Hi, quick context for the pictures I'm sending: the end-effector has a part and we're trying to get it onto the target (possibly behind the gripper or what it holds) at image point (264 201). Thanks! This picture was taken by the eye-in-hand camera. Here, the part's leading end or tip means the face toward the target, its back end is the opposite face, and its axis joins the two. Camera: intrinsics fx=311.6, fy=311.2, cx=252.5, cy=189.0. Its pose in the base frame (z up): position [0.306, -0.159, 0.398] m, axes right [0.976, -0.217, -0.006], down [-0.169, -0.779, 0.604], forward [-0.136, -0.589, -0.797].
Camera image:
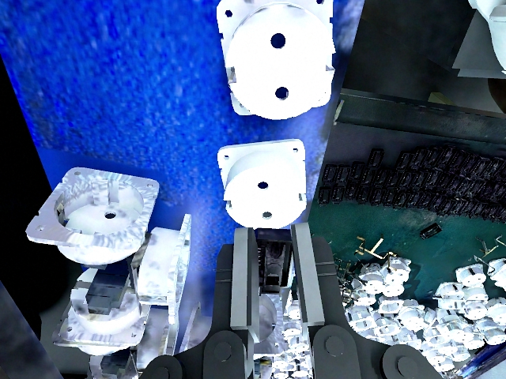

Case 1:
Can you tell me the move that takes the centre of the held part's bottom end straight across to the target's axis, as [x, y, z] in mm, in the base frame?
[-0.1, 11.7, 0.0]
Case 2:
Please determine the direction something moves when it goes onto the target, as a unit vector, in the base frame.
[0.00, 0.00, -1.00]
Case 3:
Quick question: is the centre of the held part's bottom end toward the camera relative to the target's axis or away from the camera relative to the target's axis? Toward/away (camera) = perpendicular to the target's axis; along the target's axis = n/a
Away
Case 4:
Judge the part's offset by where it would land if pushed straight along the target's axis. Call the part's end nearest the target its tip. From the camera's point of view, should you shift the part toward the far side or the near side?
The near side
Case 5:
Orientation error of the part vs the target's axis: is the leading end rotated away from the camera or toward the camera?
Away
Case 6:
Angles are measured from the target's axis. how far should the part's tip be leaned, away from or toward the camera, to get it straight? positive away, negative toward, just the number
-4.9°
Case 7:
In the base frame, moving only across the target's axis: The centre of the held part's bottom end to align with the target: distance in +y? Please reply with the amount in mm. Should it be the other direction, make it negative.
12
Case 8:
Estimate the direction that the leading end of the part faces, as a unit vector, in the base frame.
[0.01, -0.09, -1.00]
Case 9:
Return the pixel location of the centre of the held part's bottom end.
(271, 256)
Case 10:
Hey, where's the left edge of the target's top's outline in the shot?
(223, 203)
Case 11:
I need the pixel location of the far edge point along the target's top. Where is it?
(266, 231)
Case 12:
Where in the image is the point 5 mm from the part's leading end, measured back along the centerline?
(271, 264)
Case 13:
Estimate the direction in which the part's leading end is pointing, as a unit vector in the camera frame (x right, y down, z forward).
[0.04, -0.54, 0.84]
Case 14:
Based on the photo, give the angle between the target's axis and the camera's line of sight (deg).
39.4°
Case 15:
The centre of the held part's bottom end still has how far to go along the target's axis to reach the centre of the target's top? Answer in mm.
26 mm
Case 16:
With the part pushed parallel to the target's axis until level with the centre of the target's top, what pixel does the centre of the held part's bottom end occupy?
(269, 218)
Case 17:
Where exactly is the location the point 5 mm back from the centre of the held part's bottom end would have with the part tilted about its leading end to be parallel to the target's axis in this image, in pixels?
(272, 265)
